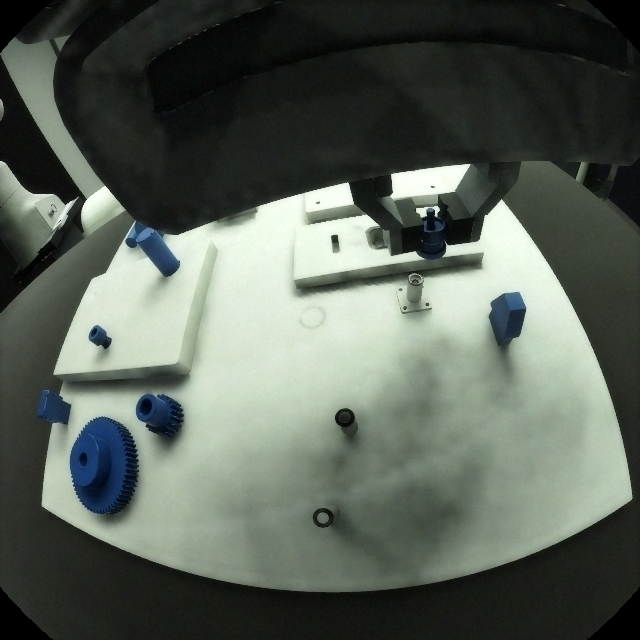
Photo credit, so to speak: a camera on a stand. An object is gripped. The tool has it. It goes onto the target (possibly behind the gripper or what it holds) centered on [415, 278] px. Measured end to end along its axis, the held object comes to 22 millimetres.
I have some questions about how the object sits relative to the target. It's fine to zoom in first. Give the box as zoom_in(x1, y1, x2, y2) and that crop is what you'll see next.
zoom_in(370, 190, 510, 330)
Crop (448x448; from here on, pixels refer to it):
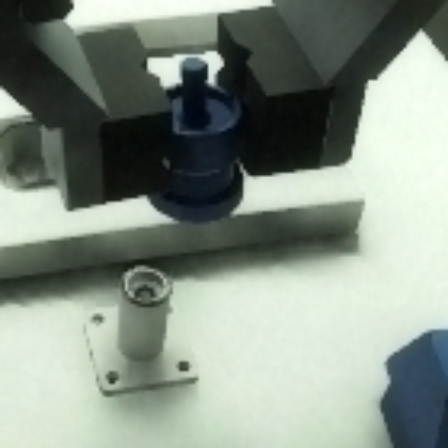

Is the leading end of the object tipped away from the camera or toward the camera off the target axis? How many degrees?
toward, 2 deg

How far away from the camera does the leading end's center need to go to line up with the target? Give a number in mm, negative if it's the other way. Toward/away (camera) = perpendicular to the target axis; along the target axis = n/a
-4.1

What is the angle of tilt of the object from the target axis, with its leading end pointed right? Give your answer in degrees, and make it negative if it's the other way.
4

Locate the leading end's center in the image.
[194, 191]

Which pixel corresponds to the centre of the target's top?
[145, 284]

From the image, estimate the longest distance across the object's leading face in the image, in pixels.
99 px

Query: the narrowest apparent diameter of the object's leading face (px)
64 px

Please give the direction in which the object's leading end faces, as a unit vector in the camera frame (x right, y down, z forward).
[0.26, 0.58, 0.77]

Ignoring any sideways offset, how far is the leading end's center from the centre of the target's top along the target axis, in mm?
17.3 mm

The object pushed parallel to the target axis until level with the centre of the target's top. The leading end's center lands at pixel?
[184, 270]

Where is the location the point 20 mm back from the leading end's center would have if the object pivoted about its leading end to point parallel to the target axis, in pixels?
[205, 82]

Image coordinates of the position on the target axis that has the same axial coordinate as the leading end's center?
[152, 206]
